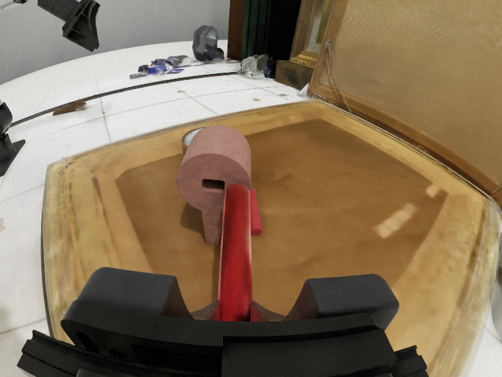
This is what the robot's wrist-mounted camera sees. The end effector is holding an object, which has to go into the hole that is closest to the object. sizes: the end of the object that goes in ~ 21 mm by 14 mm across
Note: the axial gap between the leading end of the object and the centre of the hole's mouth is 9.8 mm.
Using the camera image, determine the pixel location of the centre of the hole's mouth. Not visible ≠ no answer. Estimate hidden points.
(213, 186)

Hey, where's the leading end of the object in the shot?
(237, 188)

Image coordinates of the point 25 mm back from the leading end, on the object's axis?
(236, 210)

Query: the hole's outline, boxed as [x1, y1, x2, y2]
[201, 178, 224, 193]

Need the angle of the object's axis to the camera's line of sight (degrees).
45

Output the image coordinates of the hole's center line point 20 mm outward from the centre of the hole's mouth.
(210, 200)

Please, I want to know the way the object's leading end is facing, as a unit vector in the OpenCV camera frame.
[-0.01, -0.70, 0.71]

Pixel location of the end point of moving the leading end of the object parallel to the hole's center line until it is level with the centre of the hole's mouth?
(237, 182)

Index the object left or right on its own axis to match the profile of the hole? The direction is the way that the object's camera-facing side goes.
Left

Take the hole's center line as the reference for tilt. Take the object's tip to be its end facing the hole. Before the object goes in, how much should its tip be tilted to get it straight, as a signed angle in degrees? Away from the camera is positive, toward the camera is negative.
+7°

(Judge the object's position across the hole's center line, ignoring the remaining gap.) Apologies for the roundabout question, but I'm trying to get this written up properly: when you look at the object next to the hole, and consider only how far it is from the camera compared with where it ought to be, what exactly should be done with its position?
Move it farther from the camera

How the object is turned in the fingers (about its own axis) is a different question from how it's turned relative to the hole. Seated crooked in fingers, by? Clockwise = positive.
+10°

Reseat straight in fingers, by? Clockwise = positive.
-10°

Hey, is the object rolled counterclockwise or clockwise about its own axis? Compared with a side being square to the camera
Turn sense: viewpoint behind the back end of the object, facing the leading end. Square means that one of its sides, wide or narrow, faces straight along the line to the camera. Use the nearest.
Clockwise

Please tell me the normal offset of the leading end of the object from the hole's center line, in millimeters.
24
